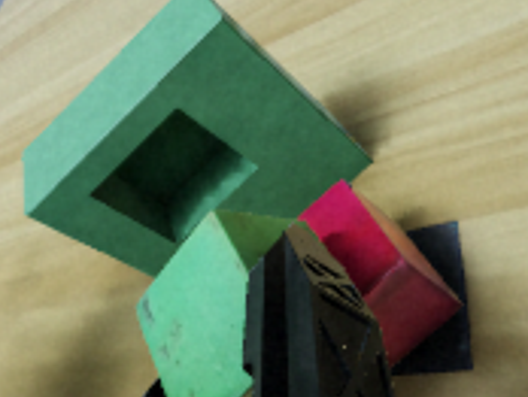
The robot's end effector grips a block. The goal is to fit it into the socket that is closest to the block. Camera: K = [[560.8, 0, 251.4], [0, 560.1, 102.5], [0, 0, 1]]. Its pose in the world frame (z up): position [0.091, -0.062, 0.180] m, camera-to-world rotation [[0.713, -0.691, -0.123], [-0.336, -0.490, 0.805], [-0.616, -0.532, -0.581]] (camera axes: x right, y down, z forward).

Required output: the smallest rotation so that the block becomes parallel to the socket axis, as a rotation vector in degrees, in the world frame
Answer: [-14, 0, 1]
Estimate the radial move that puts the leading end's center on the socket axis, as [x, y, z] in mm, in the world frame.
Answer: [-6.2, 0.0, -3.2]
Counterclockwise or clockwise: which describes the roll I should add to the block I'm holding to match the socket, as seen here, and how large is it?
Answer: Clockwise, 14°.
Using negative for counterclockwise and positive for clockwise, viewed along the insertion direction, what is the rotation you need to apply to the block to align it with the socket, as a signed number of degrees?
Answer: +14°
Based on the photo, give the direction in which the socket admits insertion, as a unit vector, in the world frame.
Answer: [0.00, 1.00, 0.00]
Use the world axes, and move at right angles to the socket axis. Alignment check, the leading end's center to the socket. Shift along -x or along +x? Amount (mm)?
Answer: -x, 6.2 mm
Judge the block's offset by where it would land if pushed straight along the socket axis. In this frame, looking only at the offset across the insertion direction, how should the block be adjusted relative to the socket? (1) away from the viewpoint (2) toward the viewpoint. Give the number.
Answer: 1
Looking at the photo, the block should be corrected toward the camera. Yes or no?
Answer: No
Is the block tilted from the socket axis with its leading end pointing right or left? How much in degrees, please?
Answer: left, 5°
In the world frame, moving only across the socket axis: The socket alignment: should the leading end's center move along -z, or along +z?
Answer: -z
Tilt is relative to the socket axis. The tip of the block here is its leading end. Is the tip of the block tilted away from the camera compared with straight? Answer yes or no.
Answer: no
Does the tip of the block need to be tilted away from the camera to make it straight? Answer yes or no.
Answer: yes
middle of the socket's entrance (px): [177, 180]
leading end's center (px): [222, 261]
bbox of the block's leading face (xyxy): [131, 206, 306, 307]
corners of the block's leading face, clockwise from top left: [211, 206], [306, 219], [231, 303], [131, 307]
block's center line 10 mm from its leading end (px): [238, 290]
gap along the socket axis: 48.0 mm
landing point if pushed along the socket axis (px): [183, 164]
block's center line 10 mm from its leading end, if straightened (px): [233, 287]
